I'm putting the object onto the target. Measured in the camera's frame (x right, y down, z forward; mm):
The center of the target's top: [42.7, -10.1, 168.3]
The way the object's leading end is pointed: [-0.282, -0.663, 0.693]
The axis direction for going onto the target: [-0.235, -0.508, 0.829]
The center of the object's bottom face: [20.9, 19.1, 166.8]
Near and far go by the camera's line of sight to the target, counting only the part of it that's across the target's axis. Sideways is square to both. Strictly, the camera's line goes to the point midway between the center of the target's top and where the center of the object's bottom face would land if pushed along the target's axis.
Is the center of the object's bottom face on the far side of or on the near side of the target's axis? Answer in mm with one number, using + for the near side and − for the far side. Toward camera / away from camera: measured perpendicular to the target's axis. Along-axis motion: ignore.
-5.4

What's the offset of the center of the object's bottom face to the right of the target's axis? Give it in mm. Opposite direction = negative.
-34.4

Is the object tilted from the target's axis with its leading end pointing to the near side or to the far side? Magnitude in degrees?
Near side, 11.5°
